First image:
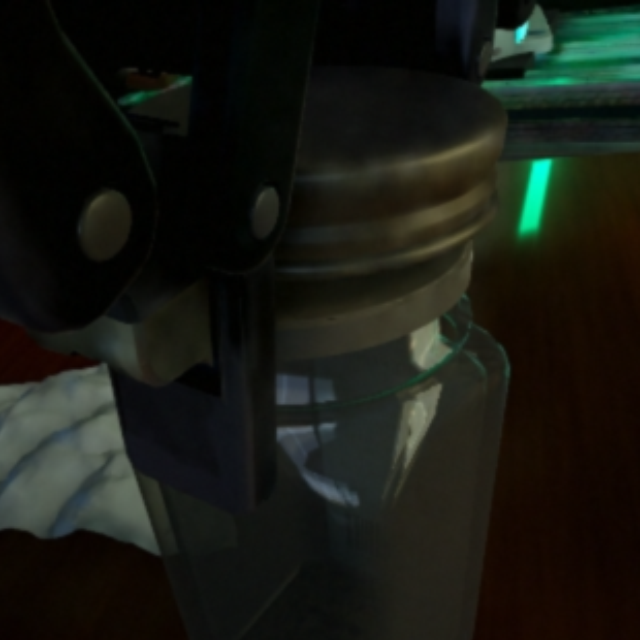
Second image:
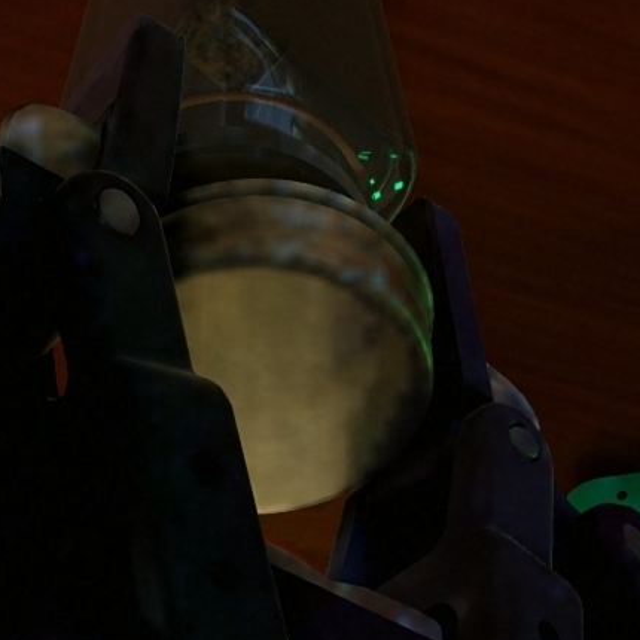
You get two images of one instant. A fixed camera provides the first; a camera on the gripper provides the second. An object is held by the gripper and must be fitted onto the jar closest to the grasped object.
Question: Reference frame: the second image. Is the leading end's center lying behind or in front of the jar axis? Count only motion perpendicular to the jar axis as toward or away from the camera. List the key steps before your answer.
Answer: The second image: leading end at [253, 326], jar at [223, 292]
The first image: leading end at [306, 200], jar at [301, 247]
Let g be the gap along the axis, d the offset away from the second image's camera, and s the offset to the right in the second image
s ≈ 3.6 mm
In the second image it looks 4.4 mm out along the axis: 0.63 g + 0.77 d - 0.02 s = 4.4
In the first image it looks 6.1 mm out along the axis: 0.91 g + 0.06 d + 0.41 s = 6.1
Solving: g = 5.0 mm, d = 1.7 mm
Answer: behind
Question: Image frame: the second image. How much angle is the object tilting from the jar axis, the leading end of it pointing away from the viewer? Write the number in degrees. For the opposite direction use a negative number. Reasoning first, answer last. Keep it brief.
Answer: Leading end at [253, 326]
10 mm back along its center line: [254, 387]
If it were straight, that would be at [258, 382]
The difference has a component of 5.2 px away from the viewer
At about 6.17 px/mm, that's 5.2 / 6.17 = 0.8 mm
Its back end leans asin(0.8 / 10) = 5° that way, so its leading end points toward the viewer
Answer: -5
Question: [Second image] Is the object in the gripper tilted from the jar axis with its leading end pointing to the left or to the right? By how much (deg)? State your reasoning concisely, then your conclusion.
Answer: Leading end at [253, 326]
10 mm back along its center line: [254, 387]
If it were straight, that would be at [258, 382]
The difference has a component of 4.1 px to the left
At about 8.45 px/mm, that's 4.1 / 8.45 = 0.5 mm
Its back end leans asin(0.5 / 10) = 3° that way, so its leading end points to the right
Answer: right, 3°
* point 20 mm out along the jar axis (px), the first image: [284, 87]
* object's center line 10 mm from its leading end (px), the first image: [306, 122]
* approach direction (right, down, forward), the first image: [0.15, 0.80, 0.58]
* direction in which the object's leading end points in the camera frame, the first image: [0.06, 0.78, 0.62]
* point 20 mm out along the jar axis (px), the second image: [228, 404]
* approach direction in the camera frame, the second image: [-0.03, -0.56, 0.83]
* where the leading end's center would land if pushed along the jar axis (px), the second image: [251, 301]
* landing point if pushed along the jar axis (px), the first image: [309, 235]
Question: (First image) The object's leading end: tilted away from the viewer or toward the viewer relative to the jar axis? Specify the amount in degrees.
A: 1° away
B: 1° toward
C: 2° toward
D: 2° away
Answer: D
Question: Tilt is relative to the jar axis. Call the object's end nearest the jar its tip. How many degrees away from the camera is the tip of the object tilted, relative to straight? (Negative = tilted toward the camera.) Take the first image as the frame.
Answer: 2°
